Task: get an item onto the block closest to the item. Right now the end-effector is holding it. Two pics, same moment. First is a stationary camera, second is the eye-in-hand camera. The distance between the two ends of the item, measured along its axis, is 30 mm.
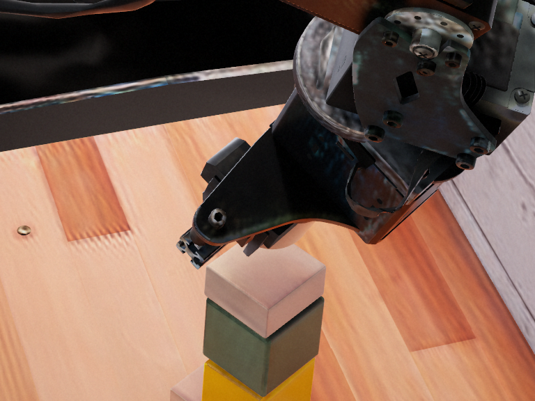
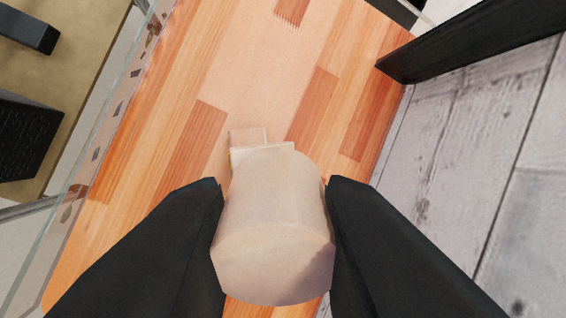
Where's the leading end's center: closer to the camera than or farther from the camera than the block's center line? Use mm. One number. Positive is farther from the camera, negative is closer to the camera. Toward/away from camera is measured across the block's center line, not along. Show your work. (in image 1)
Leading end at (269, 207), block at (266, 264)
Gap along the axis ≈ 26.6 mm
Pushed straight on, it lands at (264, 264)
Its miss has a component of 0.4 px farther from the camera
Scale that way ≈ 2.1 px/mm
Offset = 0.4 / 2.1 = 0.2 mm
So: 0.2
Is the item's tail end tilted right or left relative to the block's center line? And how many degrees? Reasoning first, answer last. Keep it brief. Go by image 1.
Leading end at (269, 207)
10 mm back along its center line: (276, 198)
If it were straight, that would be at (271, 185)
The difference has a component of 6.2 px right
At about 3.09 px/mm, that's 6.2 / 3.09 = 2.0 mm
Its tail end leans asin(2.0 / 10) = 12° that way, so its leading end points left
So: Right, 12°
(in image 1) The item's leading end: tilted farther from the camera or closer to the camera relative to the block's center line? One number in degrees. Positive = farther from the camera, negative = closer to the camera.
28
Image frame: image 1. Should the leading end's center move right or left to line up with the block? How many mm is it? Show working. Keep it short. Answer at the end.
Leading end at (269, 207), block at (266, 264)
Gap along the axis ≈ 26.6 mm
Pushed straight on, it lands at (264, 264)
Its miss has a component of 1.7 px left
Scale that way ≈ 2.96 px/mm
Offset = 1.7 / 2.96 = 0.6 mm
So: Right, 0.6 mm
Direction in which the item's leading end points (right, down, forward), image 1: [-0.22, 0.30, 0.93]
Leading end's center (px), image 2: (277, 184)
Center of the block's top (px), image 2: (266, 176)
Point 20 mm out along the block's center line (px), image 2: (274, 183)
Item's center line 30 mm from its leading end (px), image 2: (275, 272)
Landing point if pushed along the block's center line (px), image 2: (265, 175)
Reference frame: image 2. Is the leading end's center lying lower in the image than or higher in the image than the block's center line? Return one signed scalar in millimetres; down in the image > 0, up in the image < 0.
-0.5
